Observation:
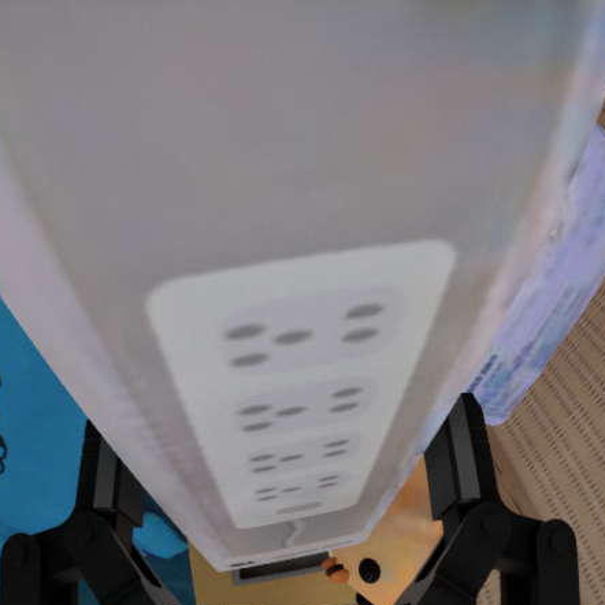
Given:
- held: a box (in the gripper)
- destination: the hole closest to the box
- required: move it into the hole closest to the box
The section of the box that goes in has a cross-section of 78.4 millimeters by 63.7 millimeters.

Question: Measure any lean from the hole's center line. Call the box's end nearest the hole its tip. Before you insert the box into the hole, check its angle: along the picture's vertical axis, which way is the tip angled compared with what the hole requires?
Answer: Down
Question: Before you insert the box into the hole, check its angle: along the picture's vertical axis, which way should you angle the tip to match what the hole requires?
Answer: Up
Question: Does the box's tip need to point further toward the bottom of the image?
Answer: No
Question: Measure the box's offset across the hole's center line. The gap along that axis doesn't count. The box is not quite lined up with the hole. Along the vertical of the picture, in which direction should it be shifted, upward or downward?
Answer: Downward
